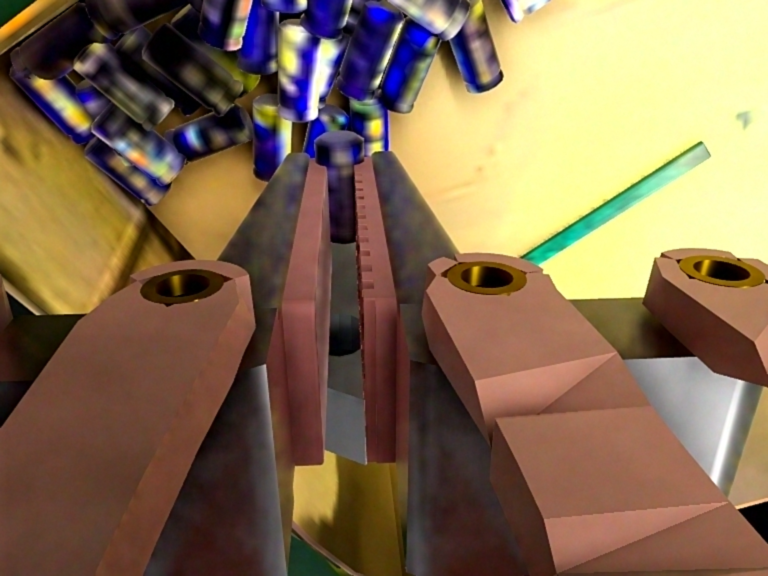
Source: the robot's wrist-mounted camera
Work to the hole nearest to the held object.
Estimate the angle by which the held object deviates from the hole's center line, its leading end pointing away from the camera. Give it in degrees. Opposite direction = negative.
-10
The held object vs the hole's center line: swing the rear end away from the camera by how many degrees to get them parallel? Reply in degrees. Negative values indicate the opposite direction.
-10
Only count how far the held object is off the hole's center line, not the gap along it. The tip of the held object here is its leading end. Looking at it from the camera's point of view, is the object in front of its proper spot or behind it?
behind
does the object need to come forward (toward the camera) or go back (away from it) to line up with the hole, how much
forward, 1.6 mm
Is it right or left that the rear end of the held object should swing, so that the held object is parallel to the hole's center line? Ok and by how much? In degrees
right, 1 degree
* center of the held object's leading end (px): (344, 235)
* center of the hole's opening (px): (338, 334)
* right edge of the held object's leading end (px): (367, 234)
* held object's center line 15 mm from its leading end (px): (339, 156)
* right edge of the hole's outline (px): (368, 332)
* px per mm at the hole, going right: 4.9
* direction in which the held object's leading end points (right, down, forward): [0.01, 0.85, 0.53]
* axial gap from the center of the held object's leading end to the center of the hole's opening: 0.0240 m
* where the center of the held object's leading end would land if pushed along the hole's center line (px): (347, 328)
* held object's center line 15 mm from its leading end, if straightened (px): (341, 162)
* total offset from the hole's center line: 0.0025 m
